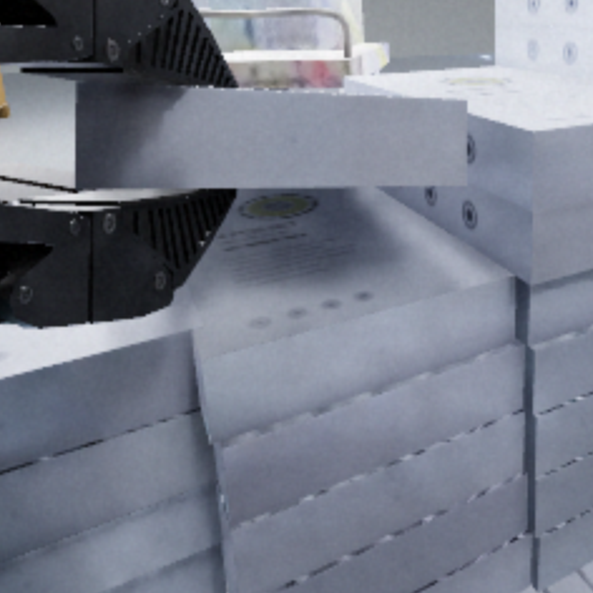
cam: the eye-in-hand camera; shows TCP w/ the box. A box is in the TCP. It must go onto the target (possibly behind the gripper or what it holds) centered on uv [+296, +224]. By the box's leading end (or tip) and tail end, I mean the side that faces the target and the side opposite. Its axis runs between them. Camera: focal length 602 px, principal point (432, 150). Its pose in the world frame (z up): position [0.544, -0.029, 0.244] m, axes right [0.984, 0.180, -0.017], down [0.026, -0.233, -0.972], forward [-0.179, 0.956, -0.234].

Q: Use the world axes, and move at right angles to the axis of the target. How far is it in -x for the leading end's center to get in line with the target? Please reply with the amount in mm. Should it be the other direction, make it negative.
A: -9.9
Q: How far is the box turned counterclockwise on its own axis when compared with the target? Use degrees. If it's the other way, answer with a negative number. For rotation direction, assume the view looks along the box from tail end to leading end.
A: -7
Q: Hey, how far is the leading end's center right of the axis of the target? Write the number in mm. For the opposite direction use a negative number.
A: -13.5
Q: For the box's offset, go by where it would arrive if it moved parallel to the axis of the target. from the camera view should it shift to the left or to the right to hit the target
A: to the right
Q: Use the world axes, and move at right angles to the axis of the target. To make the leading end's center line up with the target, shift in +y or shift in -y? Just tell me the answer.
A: +y
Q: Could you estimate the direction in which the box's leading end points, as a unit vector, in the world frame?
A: [0.01, -0.23, -0.97]
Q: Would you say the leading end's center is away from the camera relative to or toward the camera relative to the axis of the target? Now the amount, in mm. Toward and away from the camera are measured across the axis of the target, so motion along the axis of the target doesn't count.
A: Unclear from this view: somewhere between 13.0 mm toward and 2.0 mm away. I'd look again from closer, or from another side.
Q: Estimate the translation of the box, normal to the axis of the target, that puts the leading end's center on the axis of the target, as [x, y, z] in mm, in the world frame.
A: [9.9, 10.7, 0.0]
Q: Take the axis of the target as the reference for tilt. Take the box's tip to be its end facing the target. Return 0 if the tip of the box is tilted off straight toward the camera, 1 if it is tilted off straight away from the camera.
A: 0
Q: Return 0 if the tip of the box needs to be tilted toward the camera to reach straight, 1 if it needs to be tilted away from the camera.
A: 1
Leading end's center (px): (261, 173)
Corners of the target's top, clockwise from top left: (149, 191), (340, 163), (517, 274), (198, 361)
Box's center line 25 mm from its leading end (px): (262, 117)
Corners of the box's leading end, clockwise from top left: (74, 190), (141, 165), (340, 166), (466, 185)
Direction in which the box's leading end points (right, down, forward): [-0.01, 1.00, 0.01]
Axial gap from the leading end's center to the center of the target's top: 27.7 mm
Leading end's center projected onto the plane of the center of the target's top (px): (266, 231)
